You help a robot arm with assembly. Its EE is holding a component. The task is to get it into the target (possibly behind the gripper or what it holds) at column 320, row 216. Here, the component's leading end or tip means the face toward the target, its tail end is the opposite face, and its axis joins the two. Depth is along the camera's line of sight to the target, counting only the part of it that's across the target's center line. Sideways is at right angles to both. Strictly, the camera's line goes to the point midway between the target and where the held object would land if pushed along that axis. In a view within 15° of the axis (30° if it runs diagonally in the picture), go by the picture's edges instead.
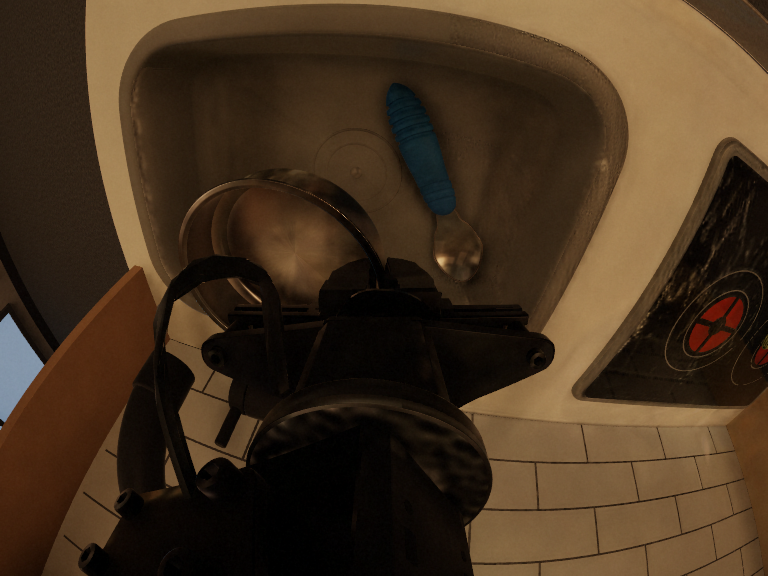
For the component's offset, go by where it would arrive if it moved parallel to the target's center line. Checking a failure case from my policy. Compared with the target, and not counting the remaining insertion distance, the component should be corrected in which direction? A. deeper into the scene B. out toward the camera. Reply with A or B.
B
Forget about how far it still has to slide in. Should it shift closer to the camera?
Yes
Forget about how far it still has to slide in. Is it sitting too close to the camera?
No
